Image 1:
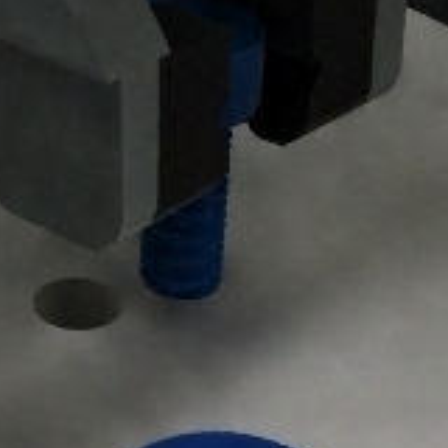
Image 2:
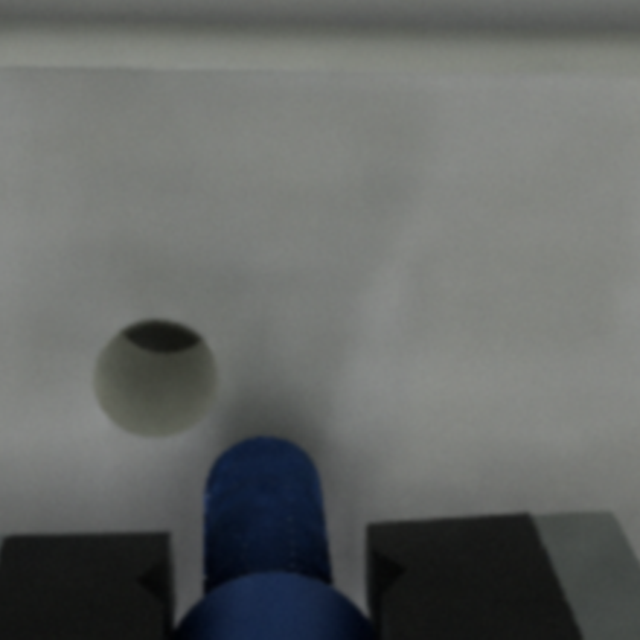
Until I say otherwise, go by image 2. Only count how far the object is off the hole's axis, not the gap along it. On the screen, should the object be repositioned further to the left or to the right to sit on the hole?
It should be repositioned further to the left.
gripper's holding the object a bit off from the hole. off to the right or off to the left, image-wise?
to the right
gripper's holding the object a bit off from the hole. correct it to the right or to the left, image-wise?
to the left
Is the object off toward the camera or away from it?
away
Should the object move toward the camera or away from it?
toward
